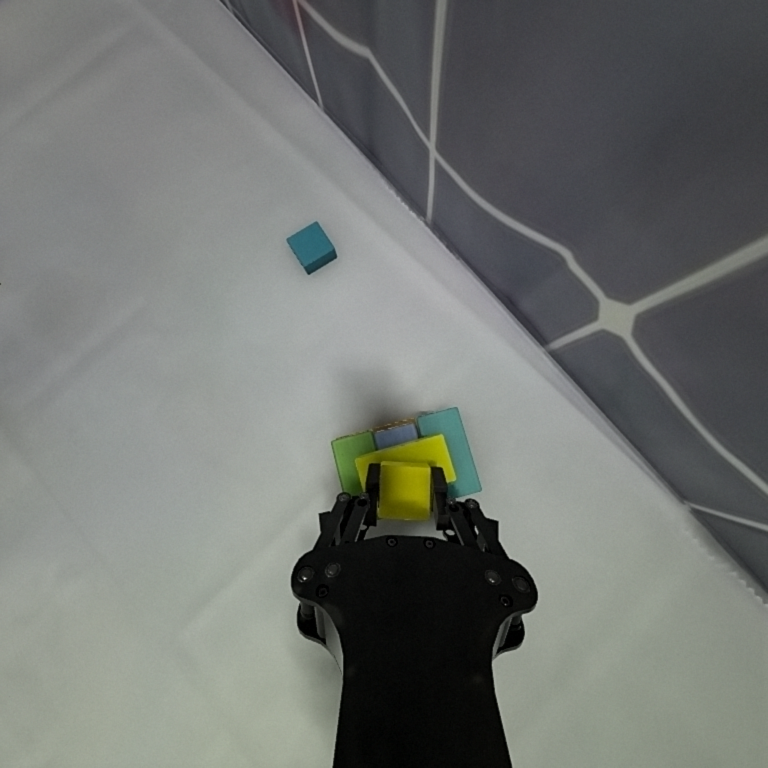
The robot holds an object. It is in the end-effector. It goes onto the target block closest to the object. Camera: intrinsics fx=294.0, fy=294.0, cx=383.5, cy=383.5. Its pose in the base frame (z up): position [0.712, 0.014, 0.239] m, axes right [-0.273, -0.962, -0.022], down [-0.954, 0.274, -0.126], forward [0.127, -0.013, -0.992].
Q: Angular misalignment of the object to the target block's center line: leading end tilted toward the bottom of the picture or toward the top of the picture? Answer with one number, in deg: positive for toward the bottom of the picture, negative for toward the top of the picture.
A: -2

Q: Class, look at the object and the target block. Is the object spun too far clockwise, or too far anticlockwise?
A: clockwise

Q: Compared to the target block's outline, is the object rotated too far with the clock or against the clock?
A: with

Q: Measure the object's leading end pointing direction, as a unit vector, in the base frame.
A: [0.04, -0.01, -1.00]

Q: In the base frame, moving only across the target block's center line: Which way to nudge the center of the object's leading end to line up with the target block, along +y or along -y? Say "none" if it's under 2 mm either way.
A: -y

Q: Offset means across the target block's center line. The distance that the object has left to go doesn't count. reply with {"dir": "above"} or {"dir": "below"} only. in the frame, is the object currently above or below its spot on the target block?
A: {"dir": "below"}

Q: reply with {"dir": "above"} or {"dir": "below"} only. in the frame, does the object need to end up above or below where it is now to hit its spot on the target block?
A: {"dir": "above"}

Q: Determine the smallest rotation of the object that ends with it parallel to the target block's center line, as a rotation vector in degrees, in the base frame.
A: [1, 2, 0]

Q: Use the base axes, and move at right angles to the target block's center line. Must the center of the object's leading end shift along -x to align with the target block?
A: no
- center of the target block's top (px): (405, 469)
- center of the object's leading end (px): (403, 486)
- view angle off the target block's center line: 9°
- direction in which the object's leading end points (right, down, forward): [0.02, 0.09, 1.00]
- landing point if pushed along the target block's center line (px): (403, 485)
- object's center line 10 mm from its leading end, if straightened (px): (404, 490)
